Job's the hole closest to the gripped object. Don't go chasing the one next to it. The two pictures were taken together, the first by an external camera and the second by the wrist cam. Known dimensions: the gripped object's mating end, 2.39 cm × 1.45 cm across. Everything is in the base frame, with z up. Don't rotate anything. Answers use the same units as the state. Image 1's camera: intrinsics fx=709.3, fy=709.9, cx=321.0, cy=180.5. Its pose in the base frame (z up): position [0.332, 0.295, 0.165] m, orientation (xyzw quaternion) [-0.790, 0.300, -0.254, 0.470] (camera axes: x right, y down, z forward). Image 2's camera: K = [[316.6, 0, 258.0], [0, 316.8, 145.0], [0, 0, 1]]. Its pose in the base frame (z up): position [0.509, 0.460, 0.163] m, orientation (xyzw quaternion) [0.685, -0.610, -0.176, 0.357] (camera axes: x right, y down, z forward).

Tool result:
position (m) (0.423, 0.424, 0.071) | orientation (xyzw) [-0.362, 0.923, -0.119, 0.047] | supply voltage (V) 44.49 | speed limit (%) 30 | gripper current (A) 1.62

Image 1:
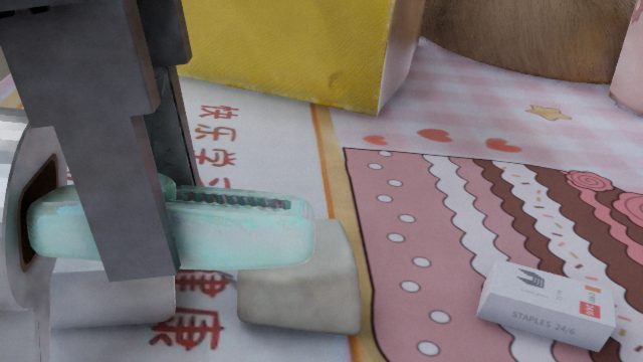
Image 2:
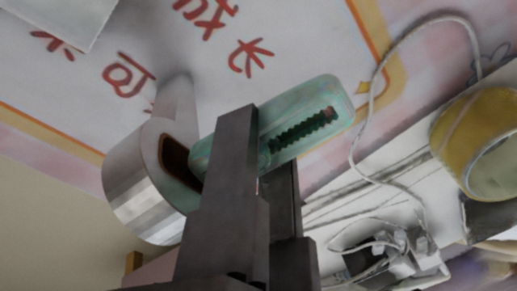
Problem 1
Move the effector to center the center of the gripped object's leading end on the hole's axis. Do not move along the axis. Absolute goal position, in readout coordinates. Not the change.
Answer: (0.427, 0.428, 0.070)
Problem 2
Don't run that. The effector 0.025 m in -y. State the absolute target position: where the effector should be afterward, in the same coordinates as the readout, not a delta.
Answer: (0.423, 0.399, 0.071)
